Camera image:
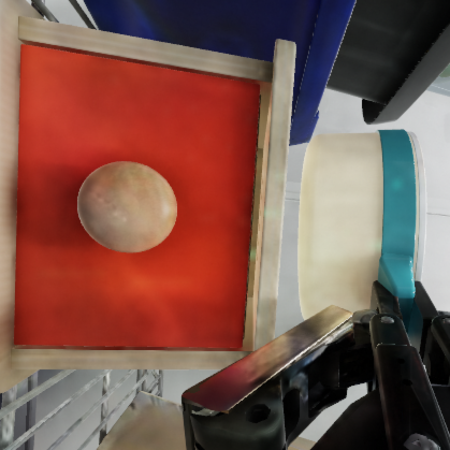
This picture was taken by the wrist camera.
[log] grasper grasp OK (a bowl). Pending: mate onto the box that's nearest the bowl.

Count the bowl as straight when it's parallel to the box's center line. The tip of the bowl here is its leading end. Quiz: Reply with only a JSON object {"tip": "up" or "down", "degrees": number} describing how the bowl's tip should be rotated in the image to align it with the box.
{"tip": "up", "degrees": 3}

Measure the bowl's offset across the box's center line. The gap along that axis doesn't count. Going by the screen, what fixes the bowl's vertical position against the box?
Bring it higher

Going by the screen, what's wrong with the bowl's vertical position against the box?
It's low

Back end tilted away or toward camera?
toward

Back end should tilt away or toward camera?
away
